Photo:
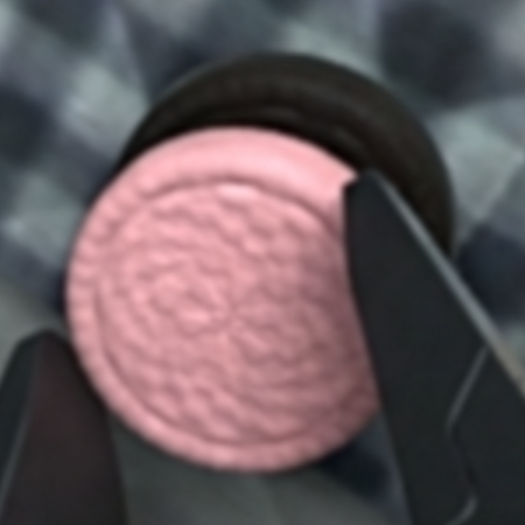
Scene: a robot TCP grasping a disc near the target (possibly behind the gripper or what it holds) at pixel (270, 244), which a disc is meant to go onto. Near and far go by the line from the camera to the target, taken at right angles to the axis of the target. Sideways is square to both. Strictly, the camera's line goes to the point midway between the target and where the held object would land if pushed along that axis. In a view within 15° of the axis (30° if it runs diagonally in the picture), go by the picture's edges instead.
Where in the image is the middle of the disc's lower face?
(247, 287)
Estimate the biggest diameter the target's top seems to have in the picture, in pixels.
348
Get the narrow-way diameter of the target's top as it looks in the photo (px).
302
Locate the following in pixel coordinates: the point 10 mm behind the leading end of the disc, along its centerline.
(228, 321)
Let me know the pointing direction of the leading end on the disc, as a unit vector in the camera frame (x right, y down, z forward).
[0.24, -0.32, 0.92]
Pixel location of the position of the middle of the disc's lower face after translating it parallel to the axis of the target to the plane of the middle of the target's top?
(251, 279)
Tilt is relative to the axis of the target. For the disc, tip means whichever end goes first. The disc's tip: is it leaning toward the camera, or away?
away
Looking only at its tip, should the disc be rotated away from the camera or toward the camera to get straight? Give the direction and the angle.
Toward the camera, 4.9°
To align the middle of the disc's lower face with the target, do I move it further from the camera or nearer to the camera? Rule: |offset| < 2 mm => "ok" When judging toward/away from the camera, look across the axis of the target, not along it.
Nearer
